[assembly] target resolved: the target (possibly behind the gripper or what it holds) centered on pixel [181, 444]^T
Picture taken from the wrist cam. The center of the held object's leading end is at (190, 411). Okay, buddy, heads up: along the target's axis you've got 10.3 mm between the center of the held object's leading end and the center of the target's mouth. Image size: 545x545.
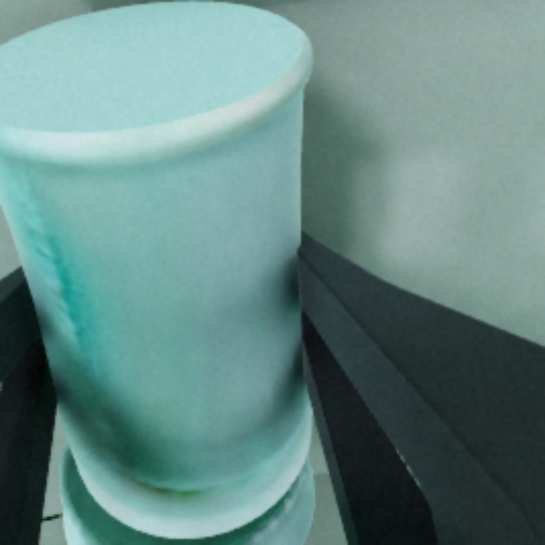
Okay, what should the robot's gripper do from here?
Tilt the held object's tail end 11° away from the viewer, pivoting on its leading end. Move the held object 2.8 mm to the left and 3.1 mm away from the viewer. Then push it straight in.
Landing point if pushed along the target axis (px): (197, 454)
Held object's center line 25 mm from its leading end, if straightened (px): (174, 301)
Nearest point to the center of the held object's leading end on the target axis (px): (175, 403)
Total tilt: 11°
